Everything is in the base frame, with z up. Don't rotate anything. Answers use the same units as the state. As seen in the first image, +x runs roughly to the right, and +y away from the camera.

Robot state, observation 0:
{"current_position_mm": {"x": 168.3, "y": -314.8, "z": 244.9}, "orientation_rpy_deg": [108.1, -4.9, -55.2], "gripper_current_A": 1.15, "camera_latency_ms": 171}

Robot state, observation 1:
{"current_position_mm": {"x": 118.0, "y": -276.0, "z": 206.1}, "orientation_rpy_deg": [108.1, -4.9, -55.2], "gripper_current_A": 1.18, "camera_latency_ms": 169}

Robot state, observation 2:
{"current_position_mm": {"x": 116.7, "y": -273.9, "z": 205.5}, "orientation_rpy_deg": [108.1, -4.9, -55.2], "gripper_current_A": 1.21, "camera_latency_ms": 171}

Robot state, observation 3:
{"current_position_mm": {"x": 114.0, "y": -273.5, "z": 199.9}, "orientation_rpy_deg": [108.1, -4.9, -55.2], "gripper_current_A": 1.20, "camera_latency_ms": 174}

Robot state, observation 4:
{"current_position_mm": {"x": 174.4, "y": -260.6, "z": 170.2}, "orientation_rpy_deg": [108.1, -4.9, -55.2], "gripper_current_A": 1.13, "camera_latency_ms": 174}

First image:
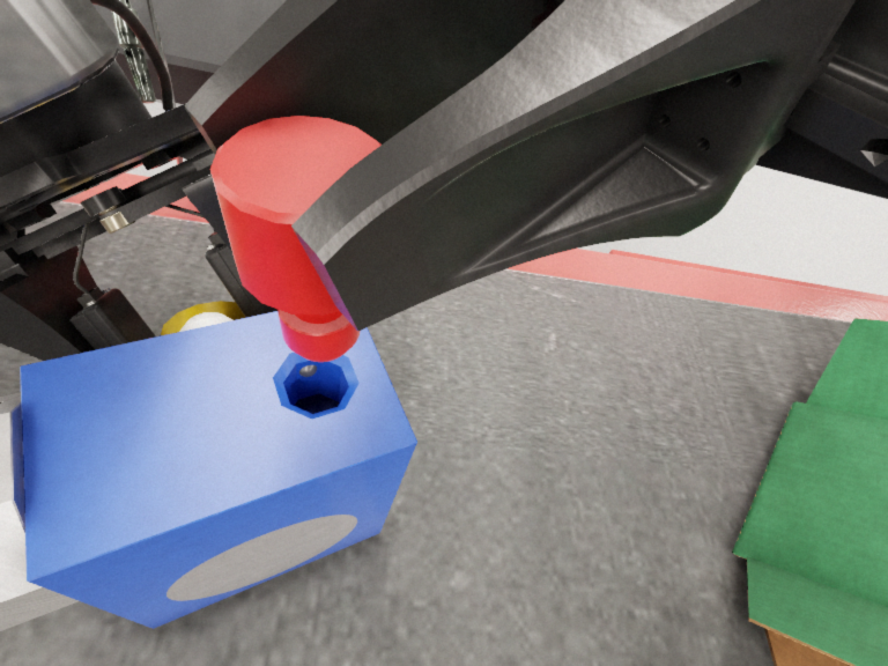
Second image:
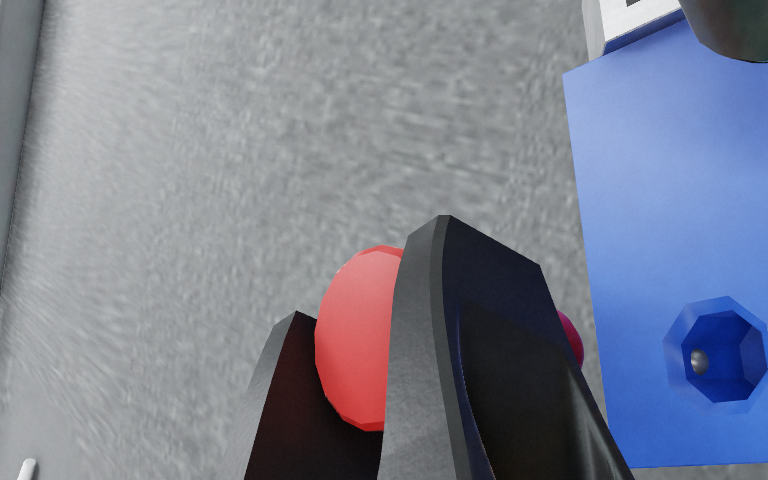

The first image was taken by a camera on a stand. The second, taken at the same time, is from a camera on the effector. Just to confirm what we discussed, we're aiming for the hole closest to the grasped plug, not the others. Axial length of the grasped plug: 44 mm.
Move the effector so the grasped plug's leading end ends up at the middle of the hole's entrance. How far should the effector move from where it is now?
{"x": -1.8, "y": 9.3, "z": -35.6}
